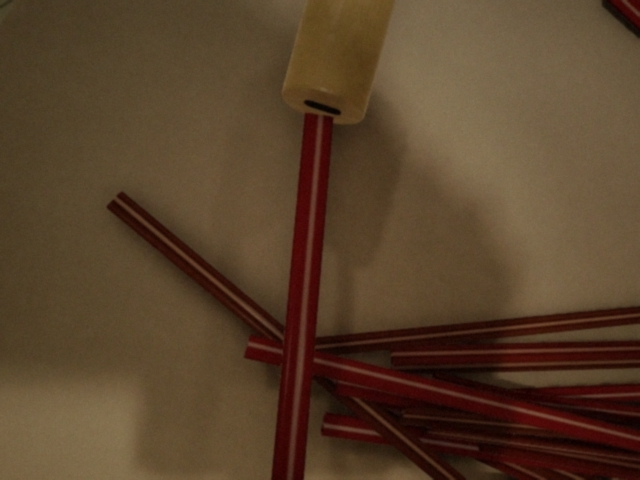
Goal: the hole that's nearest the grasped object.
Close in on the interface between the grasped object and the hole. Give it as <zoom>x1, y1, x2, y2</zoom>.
<zoom>210, 70, 390, 250</zoom>
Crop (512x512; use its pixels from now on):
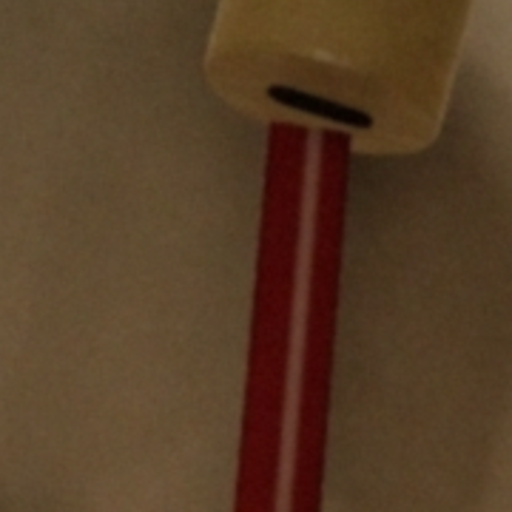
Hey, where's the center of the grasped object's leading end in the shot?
[309, 131]
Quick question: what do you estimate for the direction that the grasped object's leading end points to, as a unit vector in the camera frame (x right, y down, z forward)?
[0.08, -0.99, 0.10]
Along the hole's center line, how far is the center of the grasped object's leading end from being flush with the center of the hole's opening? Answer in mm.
3.1 mm
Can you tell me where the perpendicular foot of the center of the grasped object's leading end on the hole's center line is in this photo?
[309, 147]
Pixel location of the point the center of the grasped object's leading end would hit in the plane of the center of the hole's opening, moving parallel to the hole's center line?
[321, 89]
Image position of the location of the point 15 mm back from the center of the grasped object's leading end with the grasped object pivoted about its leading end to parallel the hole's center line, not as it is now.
[256, 333]
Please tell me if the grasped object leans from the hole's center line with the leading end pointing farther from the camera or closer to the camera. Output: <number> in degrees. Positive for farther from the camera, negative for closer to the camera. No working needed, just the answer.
8
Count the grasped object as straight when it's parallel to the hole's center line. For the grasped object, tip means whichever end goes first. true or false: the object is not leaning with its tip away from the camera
false
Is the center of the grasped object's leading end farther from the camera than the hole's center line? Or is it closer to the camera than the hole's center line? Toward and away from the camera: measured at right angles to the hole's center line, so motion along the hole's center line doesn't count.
Closer
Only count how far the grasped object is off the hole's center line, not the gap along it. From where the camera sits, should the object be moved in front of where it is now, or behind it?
behind
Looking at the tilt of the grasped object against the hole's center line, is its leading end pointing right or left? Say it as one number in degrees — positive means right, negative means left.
-10
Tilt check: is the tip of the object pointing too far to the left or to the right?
left
